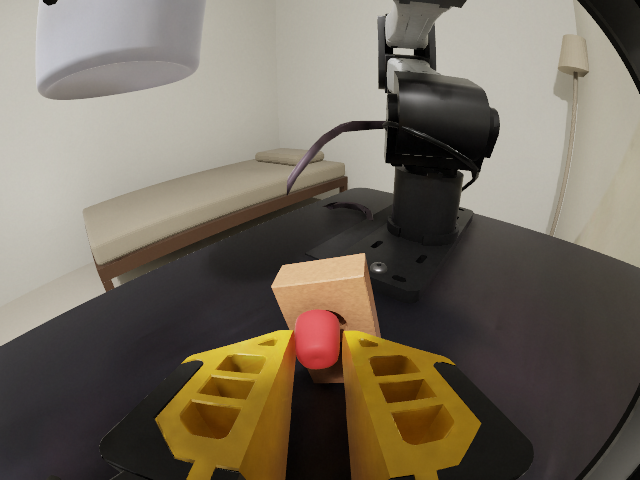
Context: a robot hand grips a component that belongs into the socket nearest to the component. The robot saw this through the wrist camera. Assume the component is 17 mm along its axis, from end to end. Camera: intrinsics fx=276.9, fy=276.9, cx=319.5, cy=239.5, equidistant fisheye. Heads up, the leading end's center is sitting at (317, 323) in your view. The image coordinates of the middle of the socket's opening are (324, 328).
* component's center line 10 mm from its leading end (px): (317, 344)
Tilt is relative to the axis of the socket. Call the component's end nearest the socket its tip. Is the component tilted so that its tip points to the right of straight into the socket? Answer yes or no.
no
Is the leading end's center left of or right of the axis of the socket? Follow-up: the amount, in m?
left, 0.0028 m
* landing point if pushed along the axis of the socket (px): (318, 320)
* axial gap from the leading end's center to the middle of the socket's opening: 0.0021 m
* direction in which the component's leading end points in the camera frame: [0.00, -0.50, 0.87]
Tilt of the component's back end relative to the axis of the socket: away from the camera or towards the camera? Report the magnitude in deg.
away, 2°
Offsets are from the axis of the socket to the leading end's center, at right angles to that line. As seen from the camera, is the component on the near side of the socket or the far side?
near
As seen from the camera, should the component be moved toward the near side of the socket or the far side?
far
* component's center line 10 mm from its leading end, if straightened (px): (312, 343)
